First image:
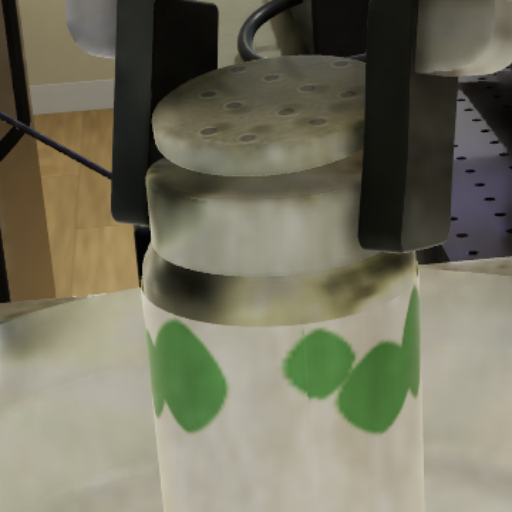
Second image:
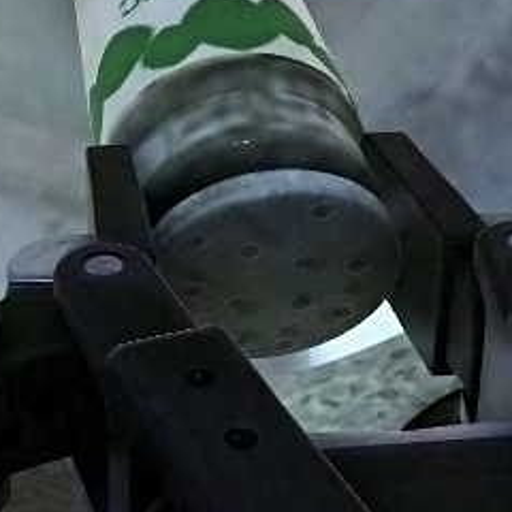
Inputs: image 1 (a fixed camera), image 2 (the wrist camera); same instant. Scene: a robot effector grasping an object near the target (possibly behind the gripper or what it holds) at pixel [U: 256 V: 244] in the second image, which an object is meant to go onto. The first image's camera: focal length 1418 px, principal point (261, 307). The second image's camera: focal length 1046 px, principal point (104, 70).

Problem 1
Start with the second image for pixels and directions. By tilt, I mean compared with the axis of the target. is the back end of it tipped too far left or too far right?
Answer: left
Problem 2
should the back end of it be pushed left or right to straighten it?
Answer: right
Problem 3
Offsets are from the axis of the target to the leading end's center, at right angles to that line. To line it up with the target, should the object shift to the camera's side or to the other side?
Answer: the other side
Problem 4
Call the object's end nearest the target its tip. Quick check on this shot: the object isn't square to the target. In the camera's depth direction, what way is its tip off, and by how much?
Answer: Toward the camera, 8°
